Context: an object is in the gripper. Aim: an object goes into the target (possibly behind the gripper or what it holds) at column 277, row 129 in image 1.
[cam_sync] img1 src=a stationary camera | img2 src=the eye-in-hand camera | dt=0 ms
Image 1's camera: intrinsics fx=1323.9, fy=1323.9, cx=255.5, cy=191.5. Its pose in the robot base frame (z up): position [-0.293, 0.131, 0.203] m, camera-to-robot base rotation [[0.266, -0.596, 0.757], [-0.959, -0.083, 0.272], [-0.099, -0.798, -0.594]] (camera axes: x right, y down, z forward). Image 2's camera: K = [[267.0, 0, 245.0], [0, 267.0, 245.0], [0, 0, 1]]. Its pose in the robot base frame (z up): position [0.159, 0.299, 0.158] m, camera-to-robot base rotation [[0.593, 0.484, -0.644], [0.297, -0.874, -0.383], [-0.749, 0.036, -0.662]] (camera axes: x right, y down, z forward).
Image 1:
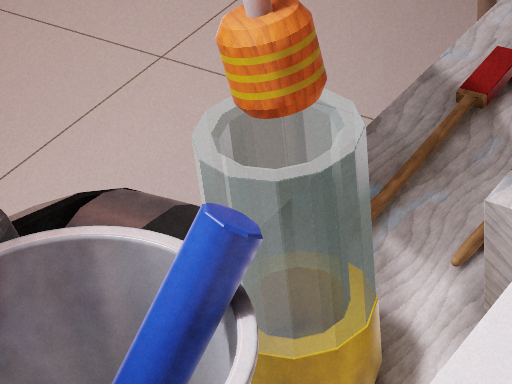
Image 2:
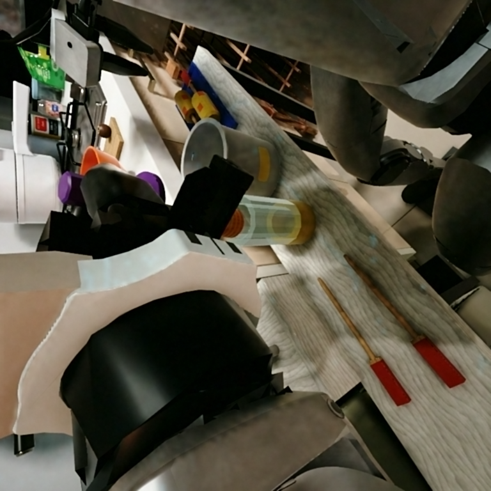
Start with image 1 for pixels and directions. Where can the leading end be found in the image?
(283,101)
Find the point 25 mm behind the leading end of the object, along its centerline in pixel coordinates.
(260,15)
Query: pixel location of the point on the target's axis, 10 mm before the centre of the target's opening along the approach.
(274,98)
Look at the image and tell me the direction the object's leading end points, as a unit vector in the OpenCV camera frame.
[0.25, 0.86, 0.45]
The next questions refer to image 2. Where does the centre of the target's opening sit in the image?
(237,220)
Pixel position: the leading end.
(234,223)
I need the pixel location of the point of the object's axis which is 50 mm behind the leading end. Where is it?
(190,214)
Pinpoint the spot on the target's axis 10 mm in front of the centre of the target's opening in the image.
(228,220)
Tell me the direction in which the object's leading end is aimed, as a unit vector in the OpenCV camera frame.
[0.61, 0.07, 0.79]
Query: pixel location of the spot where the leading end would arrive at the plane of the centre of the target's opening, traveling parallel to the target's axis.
(240,223)
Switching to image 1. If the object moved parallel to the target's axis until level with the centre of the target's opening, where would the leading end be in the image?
(285,120)
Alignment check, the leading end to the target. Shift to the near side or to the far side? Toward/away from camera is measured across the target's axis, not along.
near side
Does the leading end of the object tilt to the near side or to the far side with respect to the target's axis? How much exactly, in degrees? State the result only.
near side, 9.4°
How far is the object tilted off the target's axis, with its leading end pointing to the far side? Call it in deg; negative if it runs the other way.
-9.4
